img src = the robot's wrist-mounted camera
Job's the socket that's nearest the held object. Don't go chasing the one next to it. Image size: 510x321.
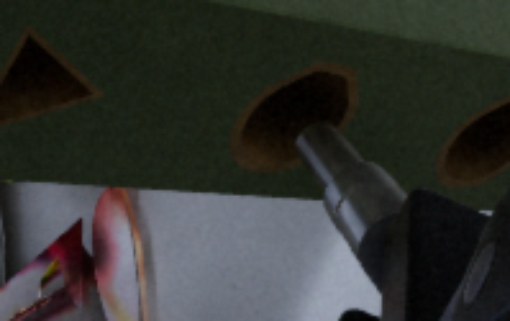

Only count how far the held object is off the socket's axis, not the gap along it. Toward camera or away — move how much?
2.1 mm away from the camera.

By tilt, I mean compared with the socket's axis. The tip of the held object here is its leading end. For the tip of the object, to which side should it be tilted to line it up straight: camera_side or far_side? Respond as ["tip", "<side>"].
["tip", "camera_side"]
